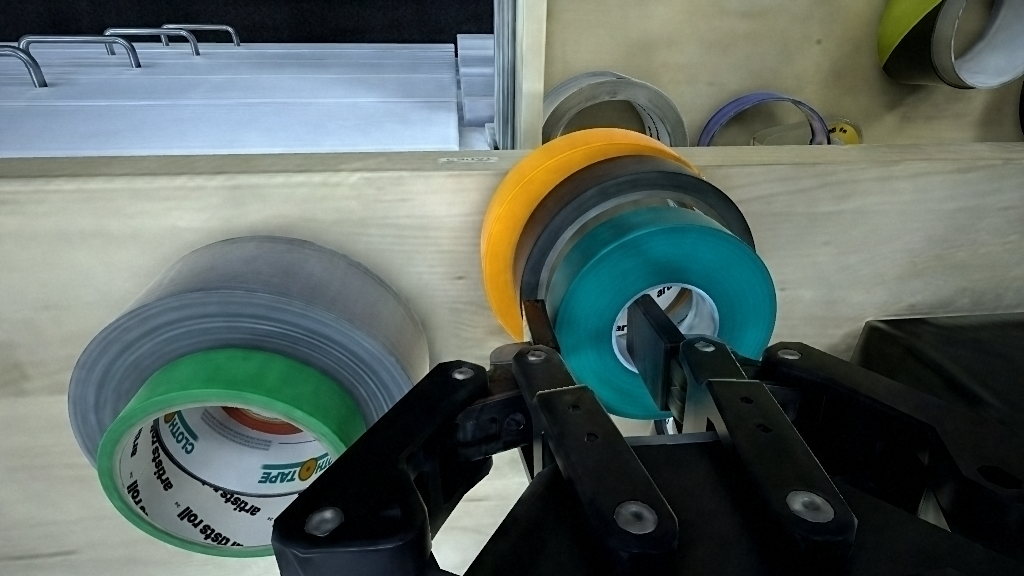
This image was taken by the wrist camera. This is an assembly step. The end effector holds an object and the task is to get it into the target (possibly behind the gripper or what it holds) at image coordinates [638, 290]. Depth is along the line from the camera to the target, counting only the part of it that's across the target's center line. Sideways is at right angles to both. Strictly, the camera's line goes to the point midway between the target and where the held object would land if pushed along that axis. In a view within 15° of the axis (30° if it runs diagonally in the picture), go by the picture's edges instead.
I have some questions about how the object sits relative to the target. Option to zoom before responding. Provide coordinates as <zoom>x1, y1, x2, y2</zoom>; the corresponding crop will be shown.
<zoom>400, 20, 820, 440</zoom>
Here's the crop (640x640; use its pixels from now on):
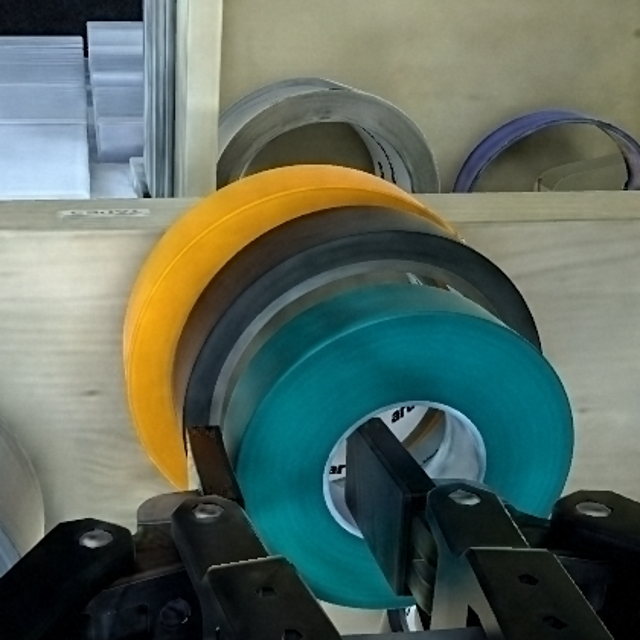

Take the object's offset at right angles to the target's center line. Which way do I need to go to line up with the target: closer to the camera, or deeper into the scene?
Deeper into the scene.

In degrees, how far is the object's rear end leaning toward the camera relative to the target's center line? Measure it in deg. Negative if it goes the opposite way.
4.4

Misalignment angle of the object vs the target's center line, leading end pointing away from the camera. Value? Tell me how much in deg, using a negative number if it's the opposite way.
4.4

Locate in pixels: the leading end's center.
(376, 432)

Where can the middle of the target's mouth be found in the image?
(363, 411)

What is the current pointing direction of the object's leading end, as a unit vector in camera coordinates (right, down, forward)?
[-0.06, -0.43, 0.90]

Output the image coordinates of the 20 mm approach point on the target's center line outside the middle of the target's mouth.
(390, 453)

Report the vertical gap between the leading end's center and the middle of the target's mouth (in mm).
17 mm

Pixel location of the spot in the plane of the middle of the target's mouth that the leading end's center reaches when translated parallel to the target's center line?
(354, 397)
